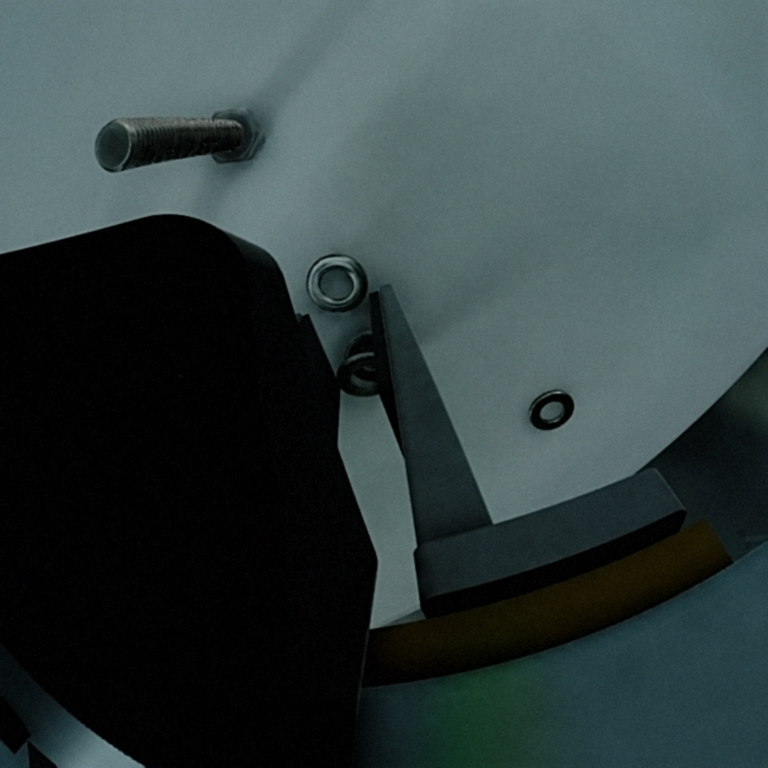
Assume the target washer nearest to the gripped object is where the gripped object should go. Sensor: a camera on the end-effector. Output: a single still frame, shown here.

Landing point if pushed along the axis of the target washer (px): [368, 359]
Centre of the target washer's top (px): [373, 358]
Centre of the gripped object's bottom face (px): [366, 373]
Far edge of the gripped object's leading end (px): [363, 393]
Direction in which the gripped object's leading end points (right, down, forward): [-0.14, -0.74, 0.66]

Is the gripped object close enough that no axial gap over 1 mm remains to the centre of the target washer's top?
No

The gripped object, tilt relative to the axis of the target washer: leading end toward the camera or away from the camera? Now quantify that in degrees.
12.9 degrees toward

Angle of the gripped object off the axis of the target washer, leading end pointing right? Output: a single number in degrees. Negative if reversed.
-10.7

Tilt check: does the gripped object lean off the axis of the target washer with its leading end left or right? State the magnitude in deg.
10.7 degrees left
